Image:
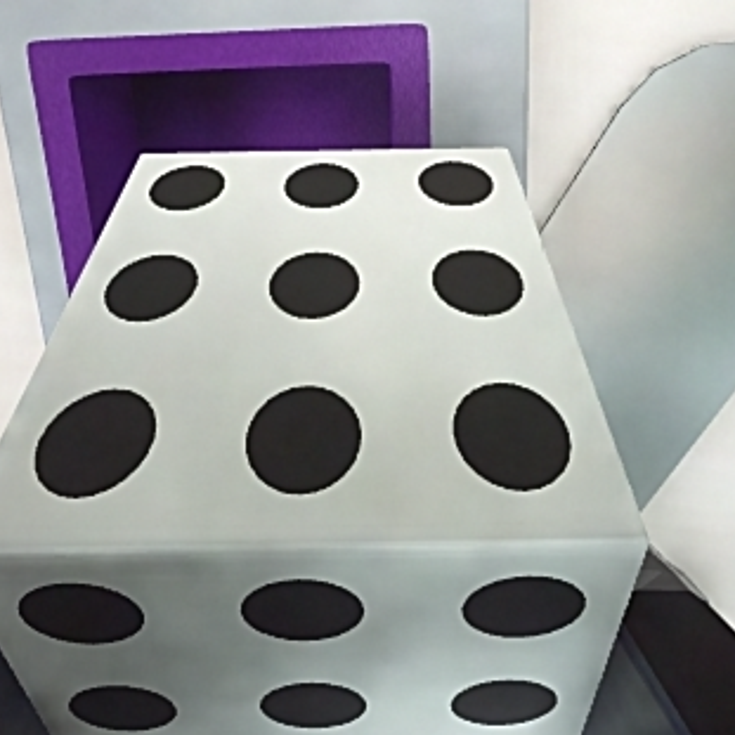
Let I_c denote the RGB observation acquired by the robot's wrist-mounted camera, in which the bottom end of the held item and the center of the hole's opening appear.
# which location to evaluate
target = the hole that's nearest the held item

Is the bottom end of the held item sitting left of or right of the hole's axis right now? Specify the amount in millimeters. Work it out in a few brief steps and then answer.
Leading end at (330, 283), hole at (243, 218)
Gap along the axis ≈ 16.6 mm
Pushed straight in, it lands at (335, 238)
Its miss has a component of 94.8 px right
Scale that way ≈ 5.07 px/mm
Offset = 94.8 / 5.07 = 18.7 mm
Answer: 18.7 mm right
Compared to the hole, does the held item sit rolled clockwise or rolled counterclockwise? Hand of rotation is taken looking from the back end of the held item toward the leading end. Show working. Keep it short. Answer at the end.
Across its leading end, its midline runs from (168, 285) to (493, 280)
Matched to the hole, that would run from (169, 290) to (494, 276)
So it's rolled about 2° clockwise
Answer: clockwise
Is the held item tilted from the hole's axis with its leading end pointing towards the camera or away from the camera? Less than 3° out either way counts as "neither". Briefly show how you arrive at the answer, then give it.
If it were straight, the held item would be seen about 31° from end-on
It's seen about 45° from end-on
Its back end leans 45 - 31 = 14° away from the camera, so its leading end points towards the camera
Answer: towards
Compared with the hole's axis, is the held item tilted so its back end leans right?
yes
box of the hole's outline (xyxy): [67, 61, 402, 357]
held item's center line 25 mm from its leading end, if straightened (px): (320, 379)
